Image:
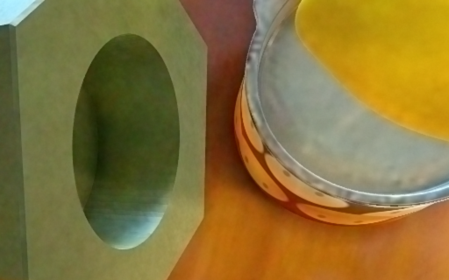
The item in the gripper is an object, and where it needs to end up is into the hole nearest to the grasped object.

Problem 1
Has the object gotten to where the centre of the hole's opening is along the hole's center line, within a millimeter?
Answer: no

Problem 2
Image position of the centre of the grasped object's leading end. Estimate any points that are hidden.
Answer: (296, 20)

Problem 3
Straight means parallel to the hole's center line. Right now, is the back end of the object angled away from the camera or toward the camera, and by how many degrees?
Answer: Away from the camera, 2 degrees

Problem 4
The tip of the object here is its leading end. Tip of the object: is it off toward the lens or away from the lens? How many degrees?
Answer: Toward the lens, 2°

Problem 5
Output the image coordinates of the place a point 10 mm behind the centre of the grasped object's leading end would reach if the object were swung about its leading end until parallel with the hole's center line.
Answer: (366, 10)

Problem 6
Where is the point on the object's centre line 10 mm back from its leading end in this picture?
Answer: (367, 11)

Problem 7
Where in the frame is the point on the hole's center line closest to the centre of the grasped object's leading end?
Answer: (268, 141)

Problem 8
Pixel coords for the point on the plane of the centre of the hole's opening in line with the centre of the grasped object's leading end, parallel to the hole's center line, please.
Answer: (159, 40)

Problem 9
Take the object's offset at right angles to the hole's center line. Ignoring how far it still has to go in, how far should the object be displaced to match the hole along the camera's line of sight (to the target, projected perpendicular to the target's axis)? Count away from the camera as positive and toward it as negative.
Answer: -10.8 mm

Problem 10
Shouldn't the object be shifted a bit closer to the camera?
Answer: Yes

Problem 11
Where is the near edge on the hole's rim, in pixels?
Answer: (72, 157)

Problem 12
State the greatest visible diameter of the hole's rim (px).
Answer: 216 px

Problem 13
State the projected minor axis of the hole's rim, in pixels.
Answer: 107 px

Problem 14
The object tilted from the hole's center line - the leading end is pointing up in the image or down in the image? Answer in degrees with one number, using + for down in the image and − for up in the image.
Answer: -1

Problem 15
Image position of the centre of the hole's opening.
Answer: (132, 145)
